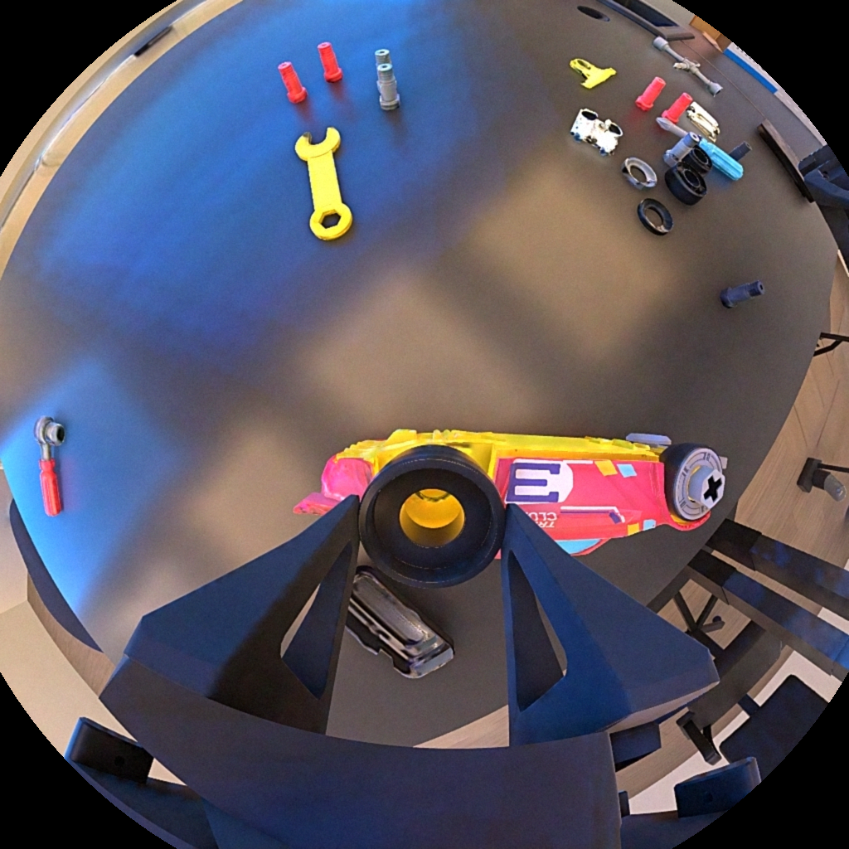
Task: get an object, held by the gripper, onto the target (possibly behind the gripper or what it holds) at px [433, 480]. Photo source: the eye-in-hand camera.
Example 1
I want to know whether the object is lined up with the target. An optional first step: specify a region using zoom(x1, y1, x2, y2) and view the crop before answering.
zoom(350, 410, 540, 600)
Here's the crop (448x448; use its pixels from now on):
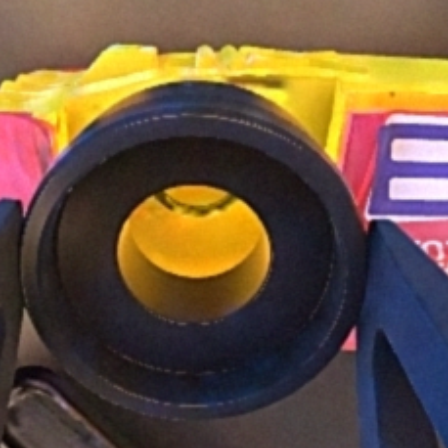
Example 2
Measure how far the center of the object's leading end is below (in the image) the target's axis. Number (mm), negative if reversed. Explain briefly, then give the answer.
Leading end at (195, 215), target at (197, 164)
Gap along the axis ≈ 16.7 mm
Pushed straight on, it lands at (195, 189)
Its miss has a component of 25.5 px toward the bottom of the picture
Scale that way ≈ 5.47 px/mm
Offset = 25.5 / 5.47 = 4.7 mm
So: 4.7
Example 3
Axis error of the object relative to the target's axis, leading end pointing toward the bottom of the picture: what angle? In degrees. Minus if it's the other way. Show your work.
Leading end at (195, 215)
20 mm back along its center line: (192, 271)
If it were straight, that would be at (196, 257)
The difference has a component of 14.8 px toward the bottom of the picture
At about 6.98 px/mm, that's 14.8 / 6.98 = 2.1 mm
Its tail end leans asin(2.1 / 20) = 6° that way, so its leading end points toward the top of the picture
So: -6
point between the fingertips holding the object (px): (194, 245)
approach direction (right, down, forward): [0.02, -0.05, 1.00]
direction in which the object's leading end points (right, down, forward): [0.05, -0.16, 0.99]
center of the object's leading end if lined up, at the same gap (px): (198, 187)
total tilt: 6°
